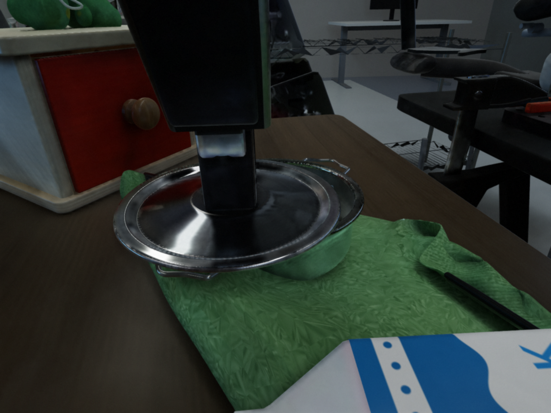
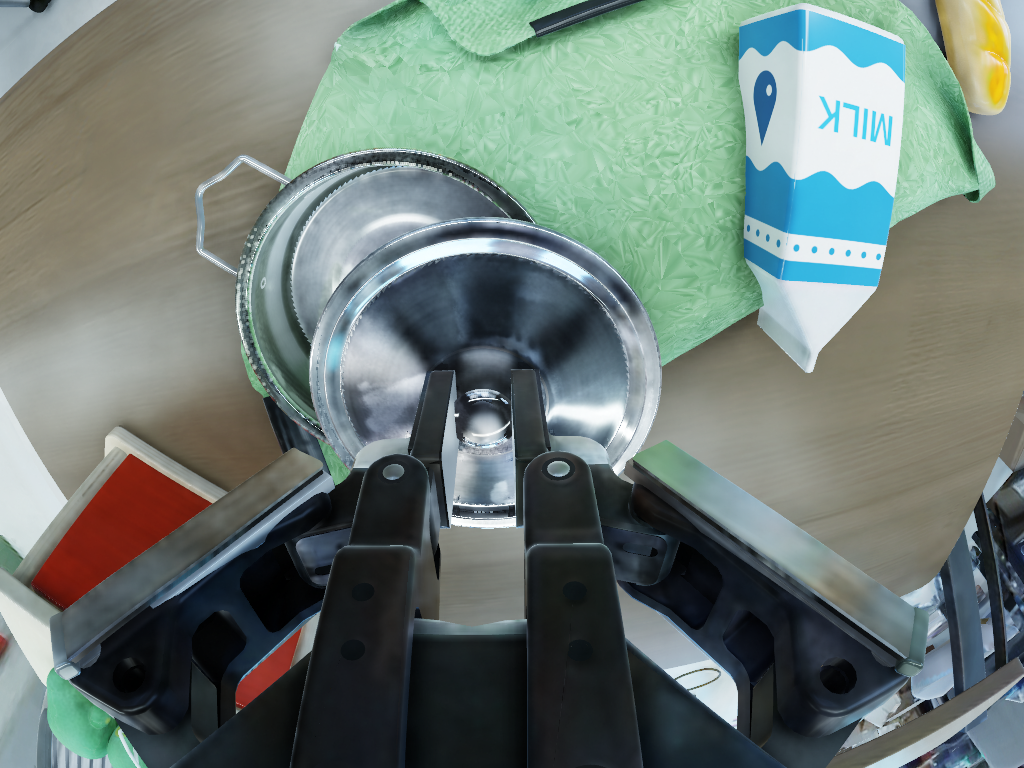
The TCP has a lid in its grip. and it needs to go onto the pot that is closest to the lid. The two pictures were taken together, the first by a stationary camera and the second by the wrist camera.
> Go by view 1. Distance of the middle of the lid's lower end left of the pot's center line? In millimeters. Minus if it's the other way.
+19.7
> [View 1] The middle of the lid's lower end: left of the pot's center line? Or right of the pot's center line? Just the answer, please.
left
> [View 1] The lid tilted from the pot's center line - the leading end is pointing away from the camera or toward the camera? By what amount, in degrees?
1° away
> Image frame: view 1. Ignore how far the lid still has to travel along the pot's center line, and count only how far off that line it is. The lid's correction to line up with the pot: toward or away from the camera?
Away
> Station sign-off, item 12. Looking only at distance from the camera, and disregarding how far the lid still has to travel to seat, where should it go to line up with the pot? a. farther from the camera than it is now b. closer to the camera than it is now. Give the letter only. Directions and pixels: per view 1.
a
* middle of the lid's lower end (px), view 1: (230,204)
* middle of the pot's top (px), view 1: (270,191)
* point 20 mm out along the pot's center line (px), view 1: (269,155)
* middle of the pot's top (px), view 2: (390,327)
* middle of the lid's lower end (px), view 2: (484,396)
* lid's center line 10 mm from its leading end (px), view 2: (483,416)
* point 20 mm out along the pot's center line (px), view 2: (373,360)
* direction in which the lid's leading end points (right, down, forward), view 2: [-0.02, -0.49, 0.87]
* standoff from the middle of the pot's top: 6.6 mm
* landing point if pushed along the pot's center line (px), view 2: (485,385)
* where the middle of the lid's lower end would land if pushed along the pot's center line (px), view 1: (231,216)
